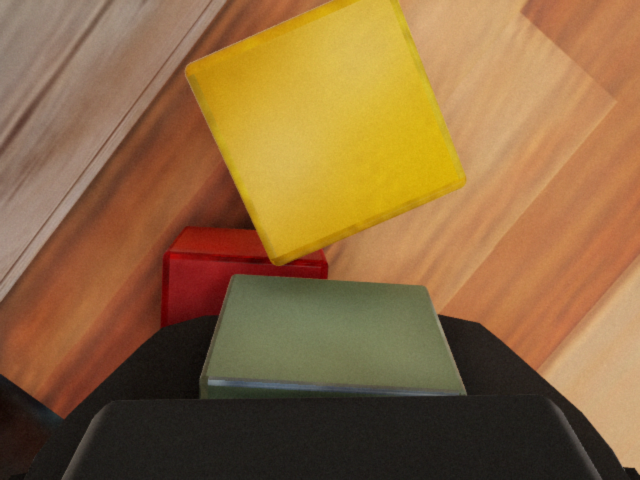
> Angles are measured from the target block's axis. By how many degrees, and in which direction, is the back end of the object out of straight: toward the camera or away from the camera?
10.3°, away from the camera

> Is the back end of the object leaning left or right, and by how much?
Left, 3.7°

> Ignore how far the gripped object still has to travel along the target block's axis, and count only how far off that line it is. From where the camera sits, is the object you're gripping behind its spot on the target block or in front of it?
In front

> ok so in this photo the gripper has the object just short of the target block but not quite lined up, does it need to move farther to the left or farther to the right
farther to the left

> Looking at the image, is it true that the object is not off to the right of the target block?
No

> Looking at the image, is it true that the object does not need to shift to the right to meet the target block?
Yes

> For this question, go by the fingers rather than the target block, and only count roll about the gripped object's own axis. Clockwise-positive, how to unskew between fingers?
-4.4°

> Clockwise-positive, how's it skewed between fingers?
+4.4°

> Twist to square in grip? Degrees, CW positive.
-4.4°
